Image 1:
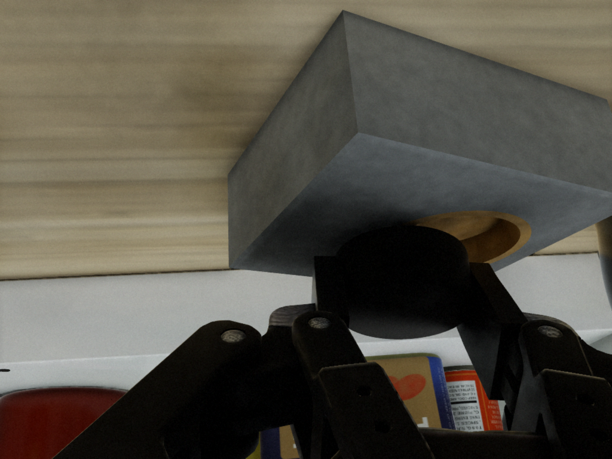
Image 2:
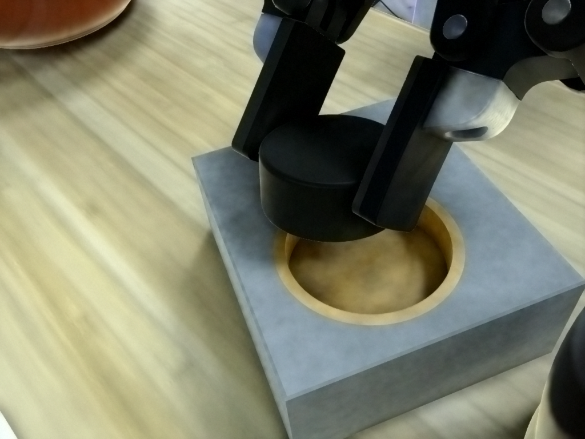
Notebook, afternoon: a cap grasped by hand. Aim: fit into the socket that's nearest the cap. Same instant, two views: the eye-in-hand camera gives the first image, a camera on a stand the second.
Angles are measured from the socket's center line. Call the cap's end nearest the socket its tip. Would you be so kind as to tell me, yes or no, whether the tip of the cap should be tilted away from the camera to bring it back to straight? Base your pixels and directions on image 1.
No
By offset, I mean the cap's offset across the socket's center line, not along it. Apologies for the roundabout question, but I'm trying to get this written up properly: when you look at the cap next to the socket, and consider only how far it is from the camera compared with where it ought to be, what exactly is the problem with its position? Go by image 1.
It's too close to the camera
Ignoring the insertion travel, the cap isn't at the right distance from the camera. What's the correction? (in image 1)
Move it farther from the camera.
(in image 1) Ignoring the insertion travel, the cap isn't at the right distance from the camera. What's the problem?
It's too close to the camera.
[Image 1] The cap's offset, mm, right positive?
-13.8 mm
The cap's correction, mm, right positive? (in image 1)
13.8 mm
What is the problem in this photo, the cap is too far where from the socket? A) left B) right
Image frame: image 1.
A
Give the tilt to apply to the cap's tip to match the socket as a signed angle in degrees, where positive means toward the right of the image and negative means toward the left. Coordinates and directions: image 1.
-3°
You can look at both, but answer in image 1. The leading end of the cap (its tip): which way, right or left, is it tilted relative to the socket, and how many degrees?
Right, 3°
